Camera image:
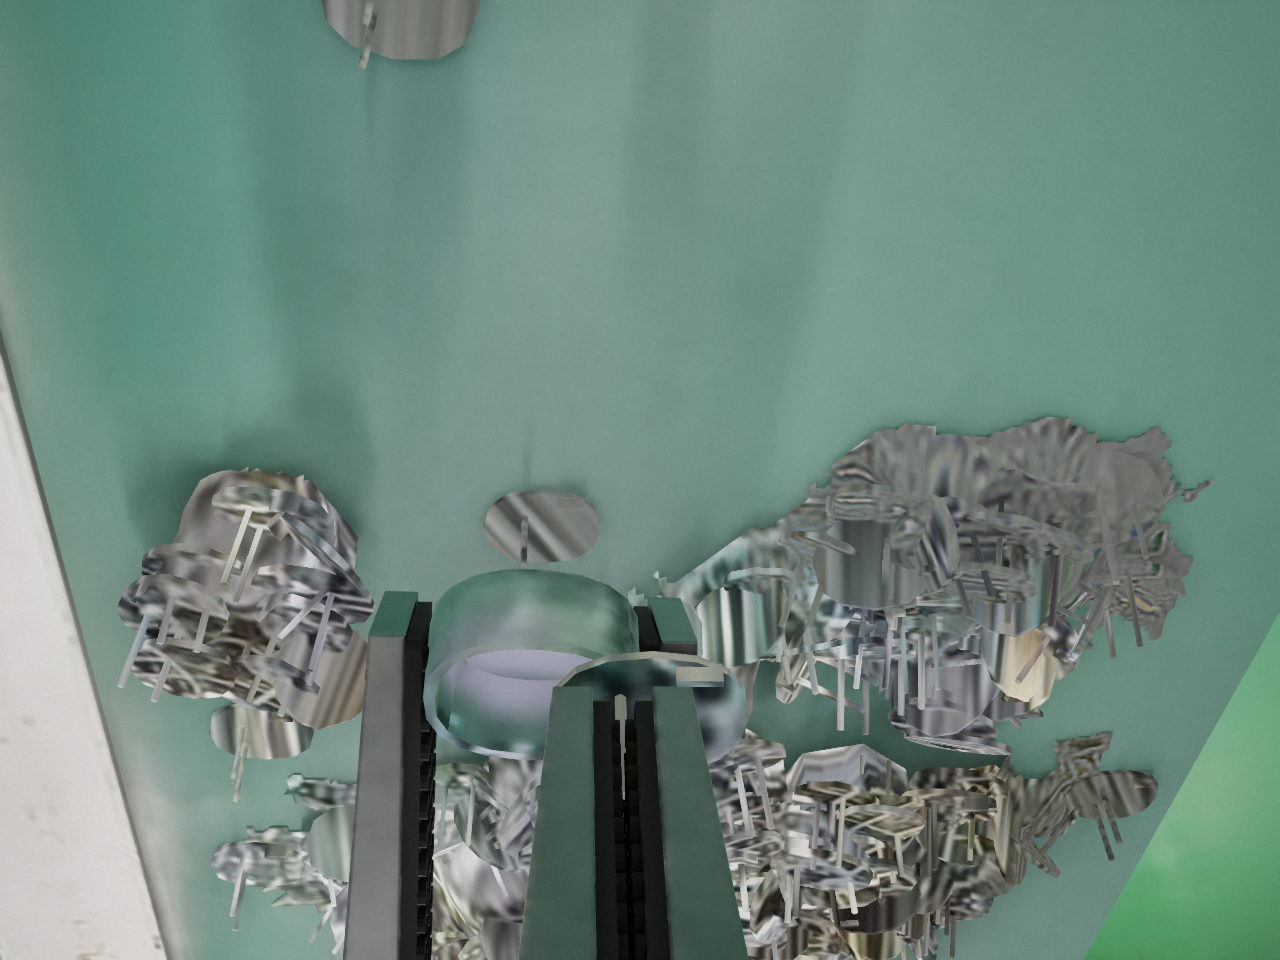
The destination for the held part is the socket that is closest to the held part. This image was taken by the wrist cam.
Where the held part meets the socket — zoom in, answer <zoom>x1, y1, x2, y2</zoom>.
<zoom>280, 280, 960, 960</zoom>
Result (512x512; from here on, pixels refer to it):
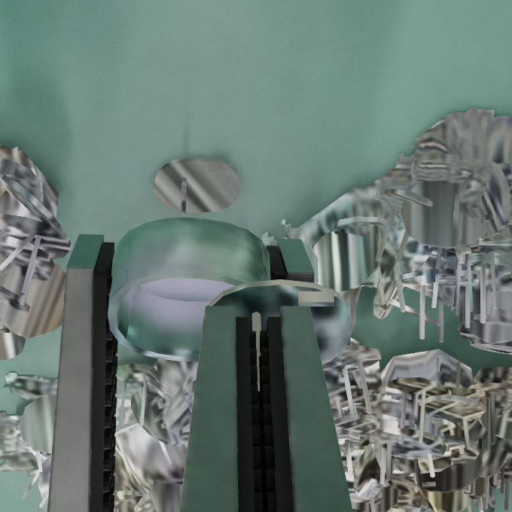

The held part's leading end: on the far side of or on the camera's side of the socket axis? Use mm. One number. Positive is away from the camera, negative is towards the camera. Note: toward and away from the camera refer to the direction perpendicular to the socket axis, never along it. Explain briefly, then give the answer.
Leading end at [277, 324], socket at [190, 319]
Gap along the axis ≈ 3.5 mm
Pushed straight in, it lands at [276, 307]
Its miss has a component of 9.5 px towards the camera
Scale that way ≈ 3.87 px/mm
Offset = 9.5 / 3.87 = 2.5 mm
So: -2.5

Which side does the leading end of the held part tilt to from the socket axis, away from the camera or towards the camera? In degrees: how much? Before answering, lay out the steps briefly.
Leading end at [277, 324]
10 mm back along its center line: [280, 372]
If it were straight, that would be at [281, 375]
The difference has a component of 3.6 px towards the camera
At about 3.87 px/mm, that's 3.6 / 3.87 = 0.9 mm
Its tail end leans asin(0.9 / 10) = 5° that way, so its leading end points away from the camera
So: 5° away
